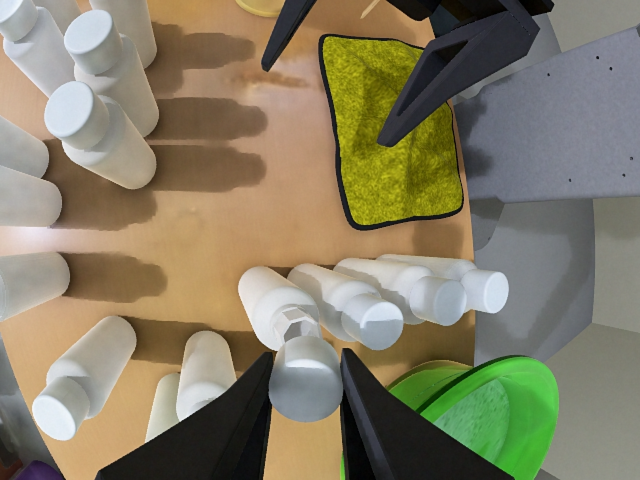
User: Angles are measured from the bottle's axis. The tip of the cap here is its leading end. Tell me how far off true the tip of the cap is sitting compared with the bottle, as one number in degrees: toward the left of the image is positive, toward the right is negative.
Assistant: -18°

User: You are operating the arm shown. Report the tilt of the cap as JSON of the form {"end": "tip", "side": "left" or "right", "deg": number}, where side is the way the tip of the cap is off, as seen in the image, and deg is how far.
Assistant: {"end": "tip", "side": "right", "deg": 18}

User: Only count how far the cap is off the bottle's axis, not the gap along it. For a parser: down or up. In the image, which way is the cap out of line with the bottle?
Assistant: down

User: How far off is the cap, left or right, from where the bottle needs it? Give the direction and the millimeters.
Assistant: 3.6 mm left
